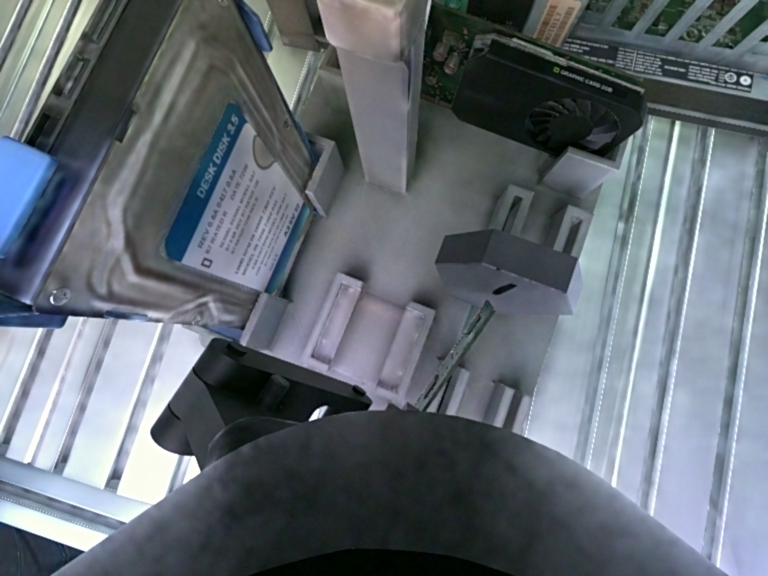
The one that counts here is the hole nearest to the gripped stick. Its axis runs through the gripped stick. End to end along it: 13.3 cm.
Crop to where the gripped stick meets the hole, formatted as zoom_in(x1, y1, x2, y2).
zoom_in(360, 200, 640, 480)
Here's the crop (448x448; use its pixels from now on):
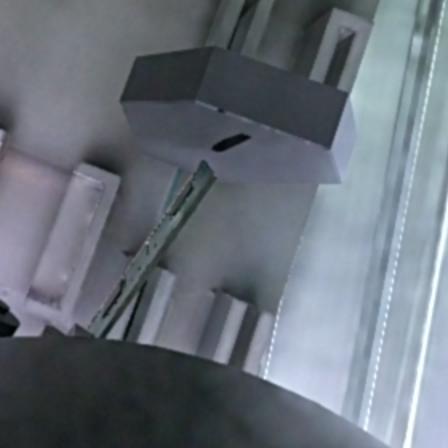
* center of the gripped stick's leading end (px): (209, 167)
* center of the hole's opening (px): (227, 143)
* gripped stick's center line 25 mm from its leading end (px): (158, 239)
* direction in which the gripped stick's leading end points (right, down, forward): [0.52, -0.84, -0.19]
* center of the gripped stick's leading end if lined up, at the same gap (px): (218, 170)
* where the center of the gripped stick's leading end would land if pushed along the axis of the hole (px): (218, 140)
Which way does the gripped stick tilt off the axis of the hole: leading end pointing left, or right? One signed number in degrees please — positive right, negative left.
15
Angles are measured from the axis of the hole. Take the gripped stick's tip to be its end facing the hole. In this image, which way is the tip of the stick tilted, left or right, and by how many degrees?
Right, 15 degrees
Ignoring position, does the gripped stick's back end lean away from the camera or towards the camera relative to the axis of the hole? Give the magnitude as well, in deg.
14° away
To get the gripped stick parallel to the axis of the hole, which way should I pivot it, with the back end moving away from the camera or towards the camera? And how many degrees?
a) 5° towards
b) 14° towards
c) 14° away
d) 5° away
b
